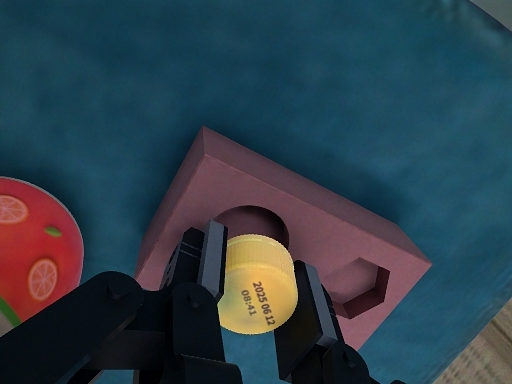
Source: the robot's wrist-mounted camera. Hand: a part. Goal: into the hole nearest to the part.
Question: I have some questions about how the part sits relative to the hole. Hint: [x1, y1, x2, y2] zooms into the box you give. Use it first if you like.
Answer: [160, 170, 310, 320]
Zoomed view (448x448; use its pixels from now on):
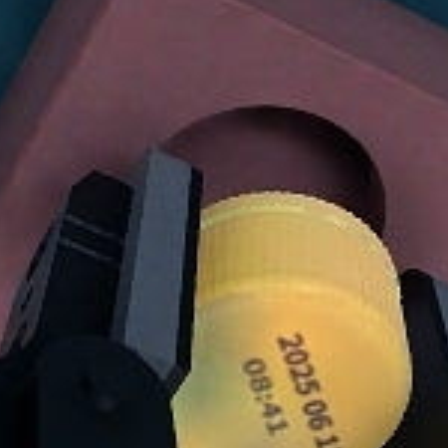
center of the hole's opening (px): [255, 223]
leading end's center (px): [270, 298]
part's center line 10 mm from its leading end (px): [273, 354]
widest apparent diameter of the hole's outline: 267 px
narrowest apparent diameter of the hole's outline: 221 px
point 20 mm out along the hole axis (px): [276, 321]
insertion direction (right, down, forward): [-0.14, -0.44, 0.89]
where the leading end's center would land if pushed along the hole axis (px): [258, 237]
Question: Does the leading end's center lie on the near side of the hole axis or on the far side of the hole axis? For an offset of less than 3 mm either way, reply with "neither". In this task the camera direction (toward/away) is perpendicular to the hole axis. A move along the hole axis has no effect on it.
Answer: neither
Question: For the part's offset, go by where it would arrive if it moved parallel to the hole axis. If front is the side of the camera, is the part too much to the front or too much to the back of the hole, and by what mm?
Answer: Too much to the back, 2.2 mm.
